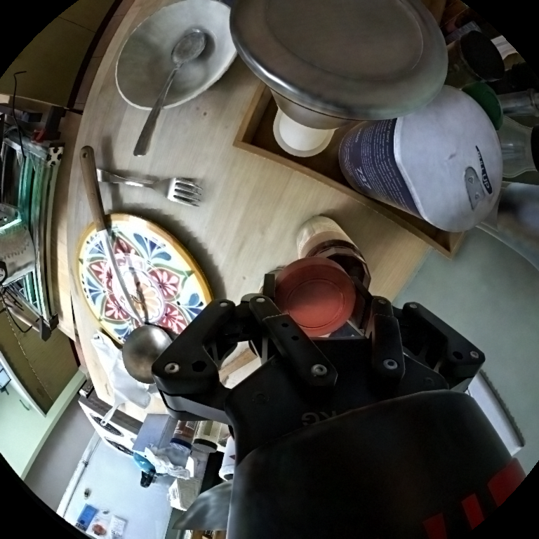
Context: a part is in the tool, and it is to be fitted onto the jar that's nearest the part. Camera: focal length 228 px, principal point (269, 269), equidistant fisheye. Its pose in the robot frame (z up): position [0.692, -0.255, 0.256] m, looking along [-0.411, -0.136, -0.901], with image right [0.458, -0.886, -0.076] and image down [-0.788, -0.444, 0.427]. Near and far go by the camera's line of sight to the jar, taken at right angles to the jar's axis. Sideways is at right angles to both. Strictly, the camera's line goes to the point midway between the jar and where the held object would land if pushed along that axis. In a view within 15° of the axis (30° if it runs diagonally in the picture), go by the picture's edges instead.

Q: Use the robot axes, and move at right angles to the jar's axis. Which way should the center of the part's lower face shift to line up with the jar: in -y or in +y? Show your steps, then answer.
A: Move right ≈ 20.8 mm, along [0.74, -0.67, 0.00]
Move away from the camera ≈ 4.4 mm, along [-0.67, -0.74, 0.00]
y: 20.8 × -0.67 + 4.4 × -0.74 = -17.2 mm
Answer: -y

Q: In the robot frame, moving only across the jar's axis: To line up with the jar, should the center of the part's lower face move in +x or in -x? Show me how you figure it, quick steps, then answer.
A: Move right ≈ 20.8 mm, along [0.74, -0.67, 0.00]
Move away from the camera ≈ 4.4 mm, along [-0.67, -0.74, 0.00]
x: 20.8 × 0.74 + 4.4 × -0.67 = 12.4 mm
Answer: +x

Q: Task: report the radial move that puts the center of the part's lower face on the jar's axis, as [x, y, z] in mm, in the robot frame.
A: [12.4, -17.3, 0.0]

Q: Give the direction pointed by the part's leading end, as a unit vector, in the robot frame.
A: [-0.06, 0.05, -1.00]

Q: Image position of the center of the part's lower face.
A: (311, 293)

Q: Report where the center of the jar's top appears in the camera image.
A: (339, 284)

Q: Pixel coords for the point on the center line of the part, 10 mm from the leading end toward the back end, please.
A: (314, 301)

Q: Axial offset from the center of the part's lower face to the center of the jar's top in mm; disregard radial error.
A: 9.1 mm

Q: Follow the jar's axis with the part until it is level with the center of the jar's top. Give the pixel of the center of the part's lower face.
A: (310, 287)

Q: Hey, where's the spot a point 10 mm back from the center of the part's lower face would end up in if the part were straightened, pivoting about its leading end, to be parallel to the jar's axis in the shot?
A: (313, 301)
